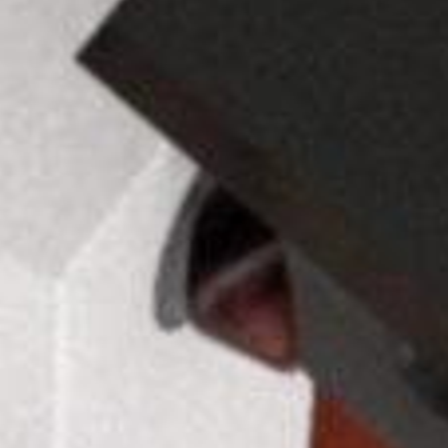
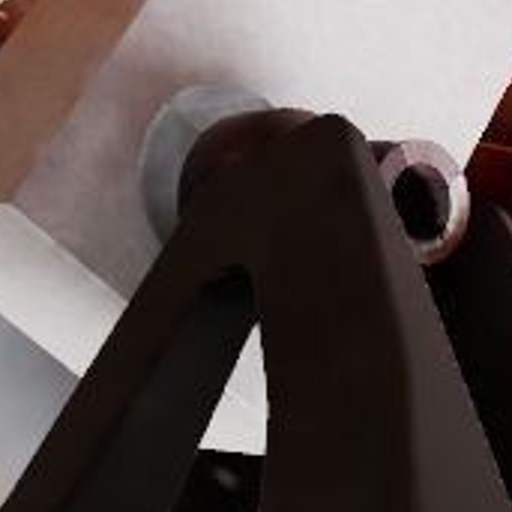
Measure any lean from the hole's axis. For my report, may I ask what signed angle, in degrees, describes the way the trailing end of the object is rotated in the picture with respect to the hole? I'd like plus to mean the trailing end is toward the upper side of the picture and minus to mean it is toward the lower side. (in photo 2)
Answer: -4°
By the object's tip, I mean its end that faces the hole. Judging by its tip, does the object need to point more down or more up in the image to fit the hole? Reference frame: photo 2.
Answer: down
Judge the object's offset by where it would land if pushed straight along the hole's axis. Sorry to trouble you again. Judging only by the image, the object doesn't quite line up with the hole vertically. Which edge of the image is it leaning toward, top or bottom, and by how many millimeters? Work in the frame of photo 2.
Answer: Bottom, 1.7 mm
